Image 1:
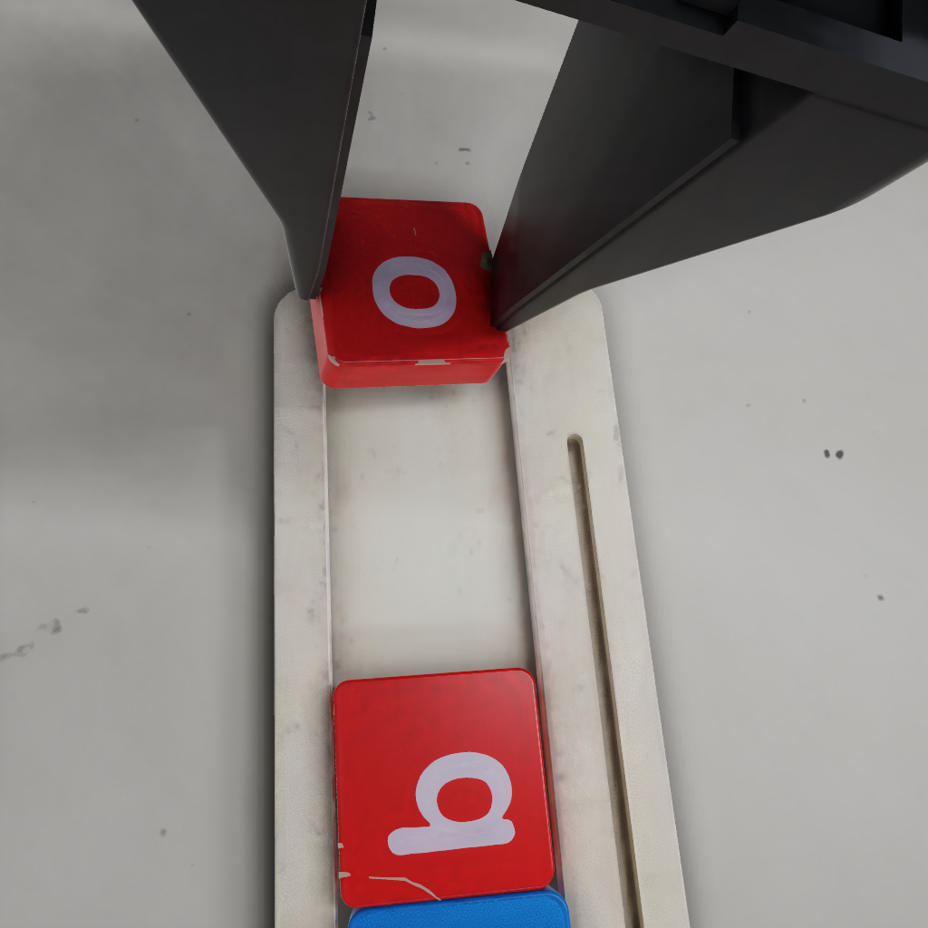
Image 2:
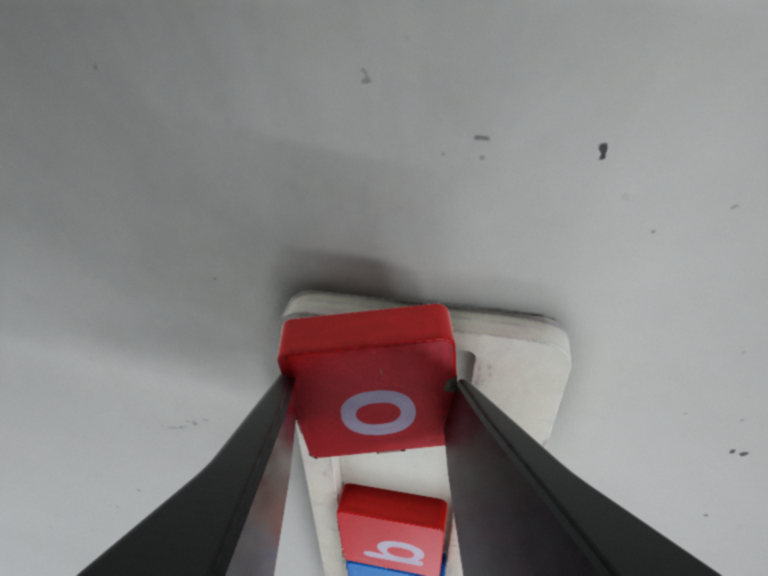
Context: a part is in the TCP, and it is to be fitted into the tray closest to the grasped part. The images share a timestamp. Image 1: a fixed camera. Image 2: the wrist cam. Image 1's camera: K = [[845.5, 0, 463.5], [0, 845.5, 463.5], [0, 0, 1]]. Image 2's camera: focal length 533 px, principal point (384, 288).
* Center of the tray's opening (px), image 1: (425, 483)
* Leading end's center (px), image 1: (398, 305)
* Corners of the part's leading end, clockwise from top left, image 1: (299, 226), (465, 231), (495, 384), (321, 390)
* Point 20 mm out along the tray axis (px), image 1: (429, 442)
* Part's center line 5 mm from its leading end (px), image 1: (404, 291)
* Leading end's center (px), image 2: (374, 368)
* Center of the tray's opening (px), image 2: (394, 439)
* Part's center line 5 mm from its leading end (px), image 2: (374, 387)
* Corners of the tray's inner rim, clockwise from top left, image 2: (314, 330), (477, 352), (453, 520), (336, 499)
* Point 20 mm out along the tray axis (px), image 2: (378, 516)
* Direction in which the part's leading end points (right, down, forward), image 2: [-0.04, -0.63, 0.78]
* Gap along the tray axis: 0.0055 m
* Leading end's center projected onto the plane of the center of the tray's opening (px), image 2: (379, 349)
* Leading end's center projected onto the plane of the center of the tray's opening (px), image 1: (397, 320)

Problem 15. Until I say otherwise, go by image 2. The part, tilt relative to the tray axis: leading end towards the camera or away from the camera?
Away

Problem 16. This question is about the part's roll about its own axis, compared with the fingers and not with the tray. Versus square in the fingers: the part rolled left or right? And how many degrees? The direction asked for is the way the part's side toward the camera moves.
12.3° left

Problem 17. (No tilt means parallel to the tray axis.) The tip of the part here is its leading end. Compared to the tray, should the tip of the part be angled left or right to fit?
Right.

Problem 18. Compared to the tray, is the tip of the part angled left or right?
Left.

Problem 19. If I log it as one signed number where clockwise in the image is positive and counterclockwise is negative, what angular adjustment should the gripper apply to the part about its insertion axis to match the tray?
5.7°

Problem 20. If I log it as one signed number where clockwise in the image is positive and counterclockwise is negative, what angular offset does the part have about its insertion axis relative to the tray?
-5.7°

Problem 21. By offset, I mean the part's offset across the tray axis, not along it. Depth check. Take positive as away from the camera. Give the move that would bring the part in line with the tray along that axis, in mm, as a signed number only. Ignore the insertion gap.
+30.9

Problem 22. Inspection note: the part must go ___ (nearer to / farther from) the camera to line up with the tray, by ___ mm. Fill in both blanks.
Farther from, 30.9 mm
